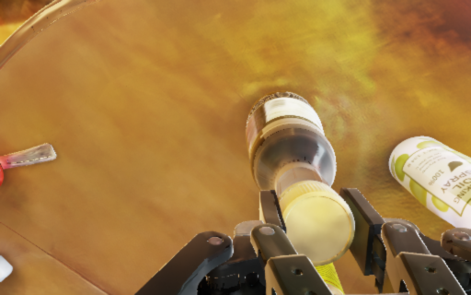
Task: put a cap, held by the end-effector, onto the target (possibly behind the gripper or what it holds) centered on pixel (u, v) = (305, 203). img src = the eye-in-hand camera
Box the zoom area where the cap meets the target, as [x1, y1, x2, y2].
[230, 150, 370, 290]
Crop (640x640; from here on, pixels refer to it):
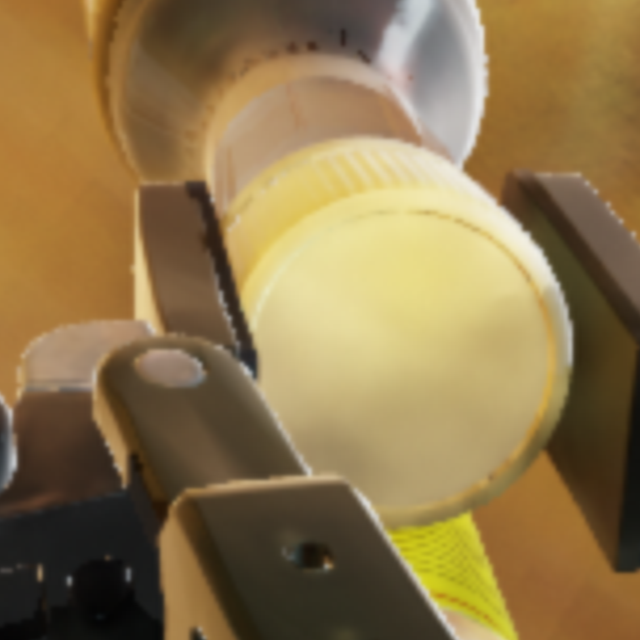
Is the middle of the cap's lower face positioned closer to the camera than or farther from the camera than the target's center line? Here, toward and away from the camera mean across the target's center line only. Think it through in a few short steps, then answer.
Leading end at (358, 298), target at (345, 244)
Gap along the axis ≈ 7.0 mm
Pushed straight on, it lands at (349, 269)
Its miss has a component of 25.4 px farther from the camera
Scale that way ≈ 8.69 px/mm
Offset = 25.4 / 8.69 = 2.9 mm
Answer: Farther
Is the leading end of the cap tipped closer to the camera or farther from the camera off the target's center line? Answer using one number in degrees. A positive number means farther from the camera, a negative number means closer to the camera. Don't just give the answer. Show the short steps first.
If it were straight, the cap would be seen about 27° from end-on
It's seen about 20° from end-on
Its tail end leans 27 - 20 = 7° closer to the camera, so its leading end points farther from the camera
Answer: 7
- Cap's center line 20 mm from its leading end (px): (400, 365)
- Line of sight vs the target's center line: 25 degrees
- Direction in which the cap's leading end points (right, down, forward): [0.02, -0.11, 0.99]
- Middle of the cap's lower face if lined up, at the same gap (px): (354, 272)
